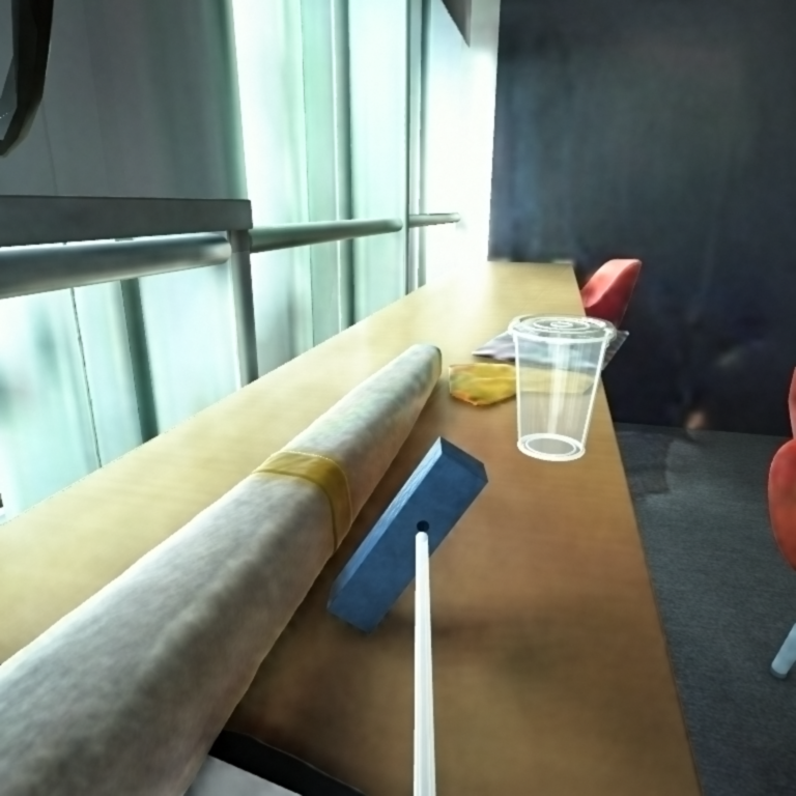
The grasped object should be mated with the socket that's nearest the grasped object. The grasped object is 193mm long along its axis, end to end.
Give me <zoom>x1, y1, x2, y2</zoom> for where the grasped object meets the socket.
<zoom>350, 480, 460, 590</zoom>
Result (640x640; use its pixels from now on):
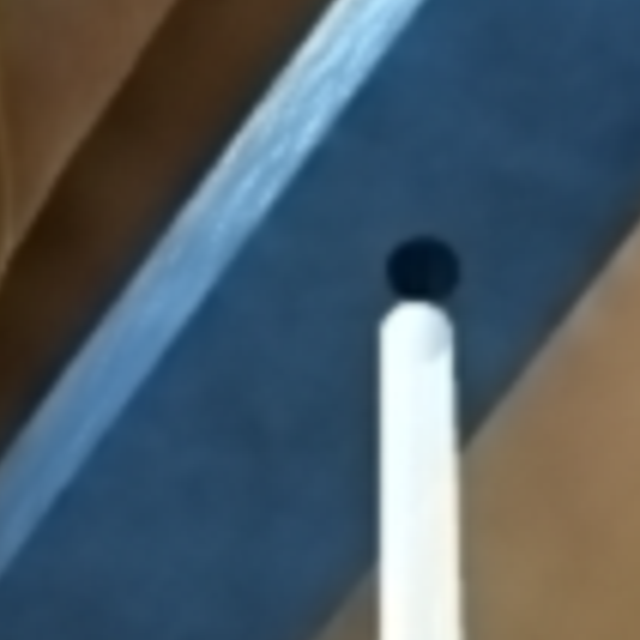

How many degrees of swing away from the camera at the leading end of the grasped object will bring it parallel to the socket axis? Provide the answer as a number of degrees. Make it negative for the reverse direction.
-1

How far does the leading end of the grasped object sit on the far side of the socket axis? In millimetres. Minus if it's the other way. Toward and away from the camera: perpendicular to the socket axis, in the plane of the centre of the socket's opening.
-2.3

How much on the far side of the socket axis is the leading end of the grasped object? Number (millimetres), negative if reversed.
-2.3

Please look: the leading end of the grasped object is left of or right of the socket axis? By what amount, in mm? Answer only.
left, 0.7 mm
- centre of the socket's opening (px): (423, 270)
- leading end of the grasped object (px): (416, 334)
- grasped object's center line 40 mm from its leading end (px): (420, 612)
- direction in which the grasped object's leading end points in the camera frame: [0.03, -0.29, 0.96]
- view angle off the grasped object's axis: 30°
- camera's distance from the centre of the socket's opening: 31.5 cm
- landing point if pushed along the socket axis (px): (414, 247)
